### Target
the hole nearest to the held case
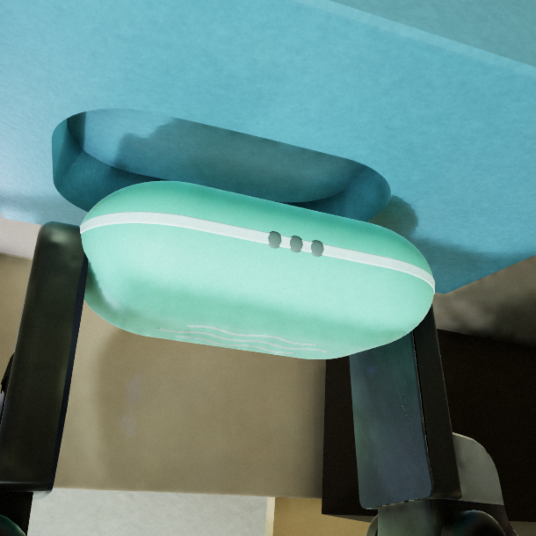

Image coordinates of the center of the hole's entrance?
(220, 195)
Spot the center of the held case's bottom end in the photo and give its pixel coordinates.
(257, 227)
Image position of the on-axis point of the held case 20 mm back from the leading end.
(246, 333)
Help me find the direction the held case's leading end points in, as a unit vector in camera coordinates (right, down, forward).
[0.08, -0.93, 0.37]
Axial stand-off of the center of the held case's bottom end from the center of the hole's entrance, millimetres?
7.2 mm
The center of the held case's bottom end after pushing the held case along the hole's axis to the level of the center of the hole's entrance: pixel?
(260, 192)
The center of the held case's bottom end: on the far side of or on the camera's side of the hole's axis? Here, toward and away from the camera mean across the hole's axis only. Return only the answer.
Camera's side
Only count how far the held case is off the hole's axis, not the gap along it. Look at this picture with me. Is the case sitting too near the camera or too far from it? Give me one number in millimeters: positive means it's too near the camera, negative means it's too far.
+3.1 mm
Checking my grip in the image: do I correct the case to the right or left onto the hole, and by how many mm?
Left, 7.6 mm
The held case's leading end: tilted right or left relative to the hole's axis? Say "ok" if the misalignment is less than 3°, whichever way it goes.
ok
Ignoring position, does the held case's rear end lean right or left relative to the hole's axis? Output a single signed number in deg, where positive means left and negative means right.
1
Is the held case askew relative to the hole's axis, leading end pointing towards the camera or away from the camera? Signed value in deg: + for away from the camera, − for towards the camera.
-1
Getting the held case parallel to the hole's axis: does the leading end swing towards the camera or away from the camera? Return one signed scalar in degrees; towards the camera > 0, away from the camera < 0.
-1
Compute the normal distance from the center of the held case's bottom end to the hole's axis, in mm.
8.2 mm
